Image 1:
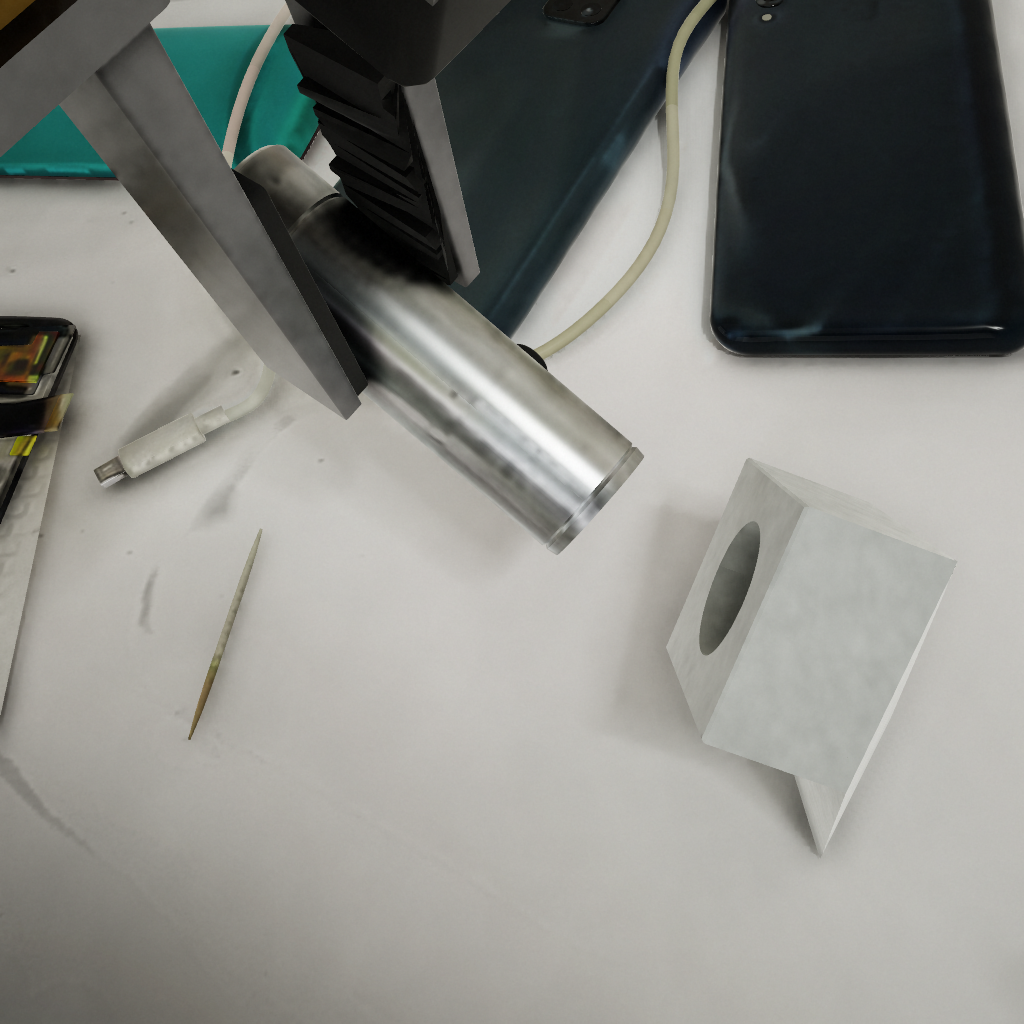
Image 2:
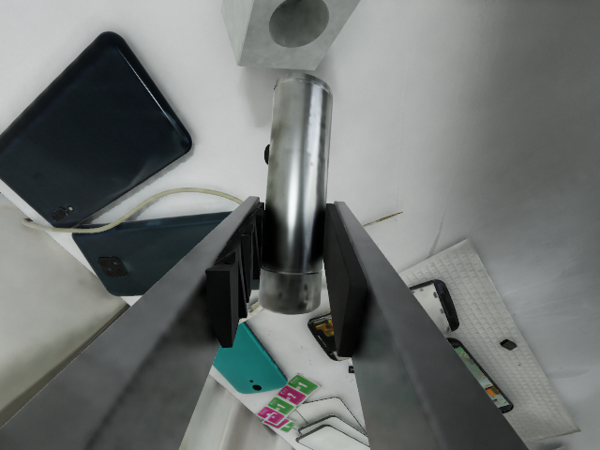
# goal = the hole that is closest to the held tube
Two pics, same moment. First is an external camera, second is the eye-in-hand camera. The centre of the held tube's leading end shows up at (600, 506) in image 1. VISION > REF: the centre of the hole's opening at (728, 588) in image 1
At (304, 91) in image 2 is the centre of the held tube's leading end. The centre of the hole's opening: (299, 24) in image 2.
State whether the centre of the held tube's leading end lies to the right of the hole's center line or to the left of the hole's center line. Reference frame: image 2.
Left
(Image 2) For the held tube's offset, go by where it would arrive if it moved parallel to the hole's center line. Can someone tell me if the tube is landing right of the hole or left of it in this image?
It's landing left of it.
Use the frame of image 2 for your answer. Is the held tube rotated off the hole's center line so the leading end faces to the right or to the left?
Right
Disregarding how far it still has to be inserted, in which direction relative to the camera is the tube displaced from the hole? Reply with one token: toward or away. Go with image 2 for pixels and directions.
toward
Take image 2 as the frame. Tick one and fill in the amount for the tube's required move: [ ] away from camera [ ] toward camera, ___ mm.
Away from camera, 2.1 mm
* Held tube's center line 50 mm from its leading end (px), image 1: (381, 314)
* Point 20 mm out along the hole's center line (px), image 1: (620, 549)
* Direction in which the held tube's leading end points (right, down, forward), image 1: [0.75, 0.66, -0.01]
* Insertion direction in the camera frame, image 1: [0.94, 0.34, 0.07]
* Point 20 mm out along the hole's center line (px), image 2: (314, 73)
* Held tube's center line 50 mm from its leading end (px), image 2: (292, 221)
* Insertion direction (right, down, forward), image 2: [-0.29, -0.96, 0.00]
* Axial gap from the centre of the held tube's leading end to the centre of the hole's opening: 2.58 cm
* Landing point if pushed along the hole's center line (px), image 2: (285, 26)
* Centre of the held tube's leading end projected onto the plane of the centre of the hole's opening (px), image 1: (739, 556)
